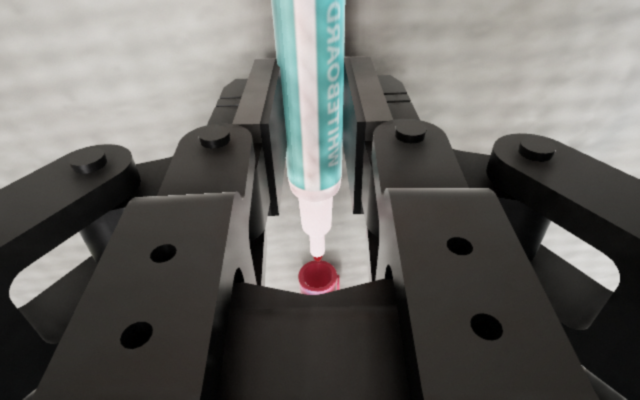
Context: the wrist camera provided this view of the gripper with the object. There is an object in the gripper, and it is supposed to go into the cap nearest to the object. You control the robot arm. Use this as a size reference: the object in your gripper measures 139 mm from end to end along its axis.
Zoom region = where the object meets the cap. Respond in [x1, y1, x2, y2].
[260, 200, 370, 310]
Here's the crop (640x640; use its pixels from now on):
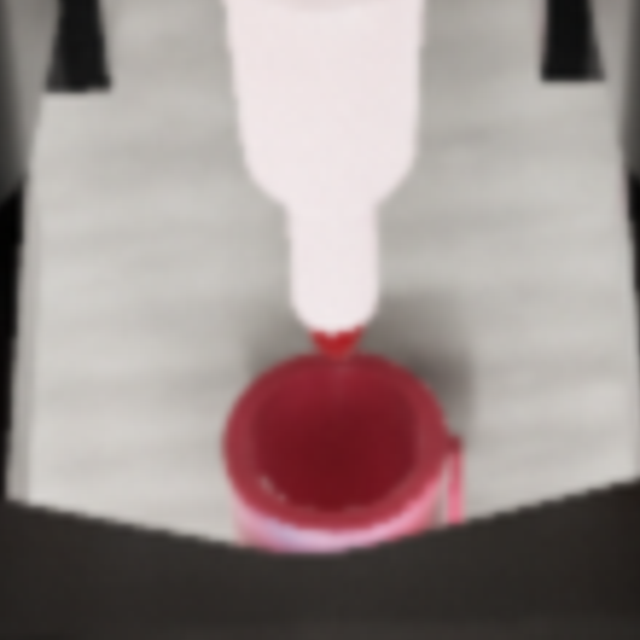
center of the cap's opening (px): (335, 436)
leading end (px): (336, 347)
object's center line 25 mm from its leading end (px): (326, 73)
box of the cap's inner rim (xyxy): [250, 368, 419, 507]
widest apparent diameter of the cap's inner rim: 169 px
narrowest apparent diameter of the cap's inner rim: 138 px
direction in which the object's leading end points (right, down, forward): [0.02, 0.73, 0.69]
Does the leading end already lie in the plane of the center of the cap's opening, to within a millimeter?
no
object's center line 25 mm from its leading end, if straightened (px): (322, 71)
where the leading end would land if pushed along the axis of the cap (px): (342, 456)
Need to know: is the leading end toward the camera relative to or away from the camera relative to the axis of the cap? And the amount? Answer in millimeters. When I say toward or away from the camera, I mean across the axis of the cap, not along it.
toward, 2 mm
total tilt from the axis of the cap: 1 degree
